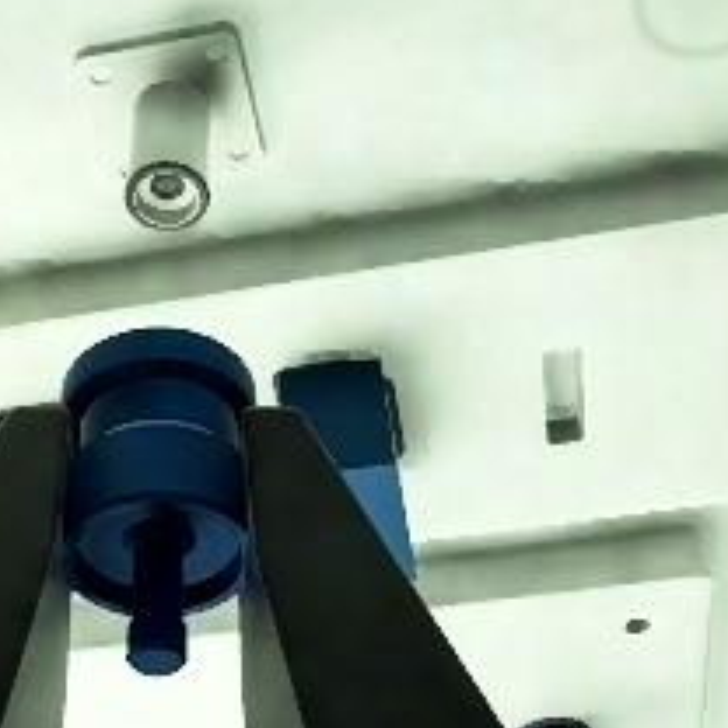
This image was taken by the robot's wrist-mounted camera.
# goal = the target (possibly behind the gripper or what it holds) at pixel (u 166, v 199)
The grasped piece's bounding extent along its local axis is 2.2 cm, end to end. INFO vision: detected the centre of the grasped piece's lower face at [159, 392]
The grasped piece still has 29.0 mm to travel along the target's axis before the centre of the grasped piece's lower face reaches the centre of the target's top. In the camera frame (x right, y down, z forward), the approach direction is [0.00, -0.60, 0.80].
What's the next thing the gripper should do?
Move the grasped piece 3.4 mm farther from the camera. Then guide it straight on.

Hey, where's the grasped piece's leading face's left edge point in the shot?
[61, 389]

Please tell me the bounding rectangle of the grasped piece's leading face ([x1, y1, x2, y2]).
[62, 322, 256, 456]

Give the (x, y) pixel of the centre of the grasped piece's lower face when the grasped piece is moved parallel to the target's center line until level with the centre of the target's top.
[170, 171]

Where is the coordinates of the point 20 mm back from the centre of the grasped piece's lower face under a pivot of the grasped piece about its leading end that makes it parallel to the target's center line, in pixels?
[147, 626]

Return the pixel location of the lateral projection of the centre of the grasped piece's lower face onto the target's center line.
[155, 422]
